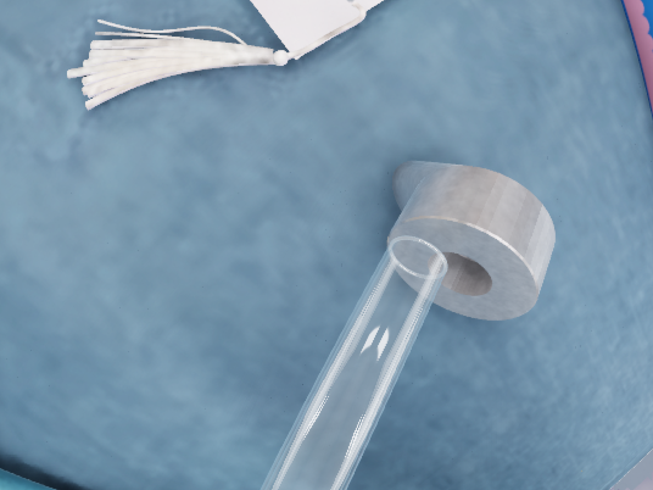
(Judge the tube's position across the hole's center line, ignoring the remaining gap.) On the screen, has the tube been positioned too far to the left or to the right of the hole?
It has been positioned too far to the left.

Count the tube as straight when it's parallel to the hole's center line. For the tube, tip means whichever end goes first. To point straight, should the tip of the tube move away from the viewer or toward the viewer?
toward

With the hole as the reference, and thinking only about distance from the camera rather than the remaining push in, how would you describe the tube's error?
Closer to the camera than the target
